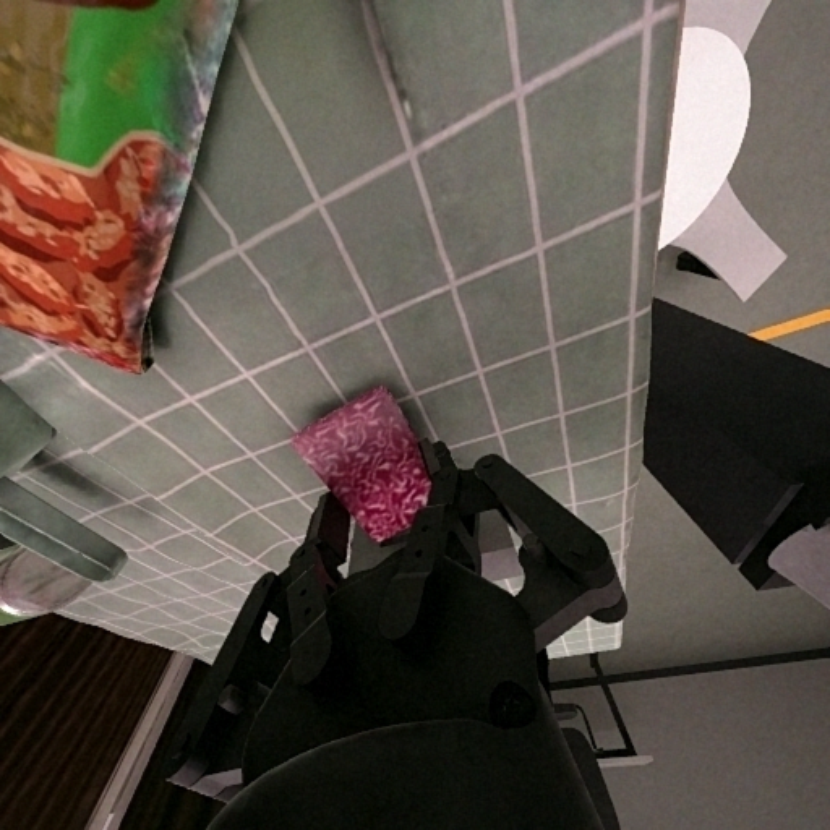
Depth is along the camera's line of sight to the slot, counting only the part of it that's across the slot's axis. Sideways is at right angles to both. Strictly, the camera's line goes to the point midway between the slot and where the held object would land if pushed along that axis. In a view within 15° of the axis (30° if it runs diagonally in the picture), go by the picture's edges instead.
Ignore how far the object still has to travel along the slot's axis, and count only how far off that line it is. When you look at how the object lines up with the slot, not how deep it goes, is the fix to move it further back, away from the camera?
No
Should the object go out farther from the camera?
No
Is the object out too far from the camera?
Yes
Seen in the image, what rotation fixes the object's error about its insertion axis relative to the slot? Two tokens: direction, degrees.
clockwise 12
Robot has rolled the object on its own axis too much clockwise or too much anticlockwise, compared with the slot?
anticlockwise
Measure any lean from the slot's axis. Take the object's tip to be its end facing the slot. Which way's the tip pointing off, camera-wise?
Toward the camera.
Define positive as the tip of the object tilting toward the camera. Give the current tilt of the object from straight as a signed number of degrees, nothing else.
14
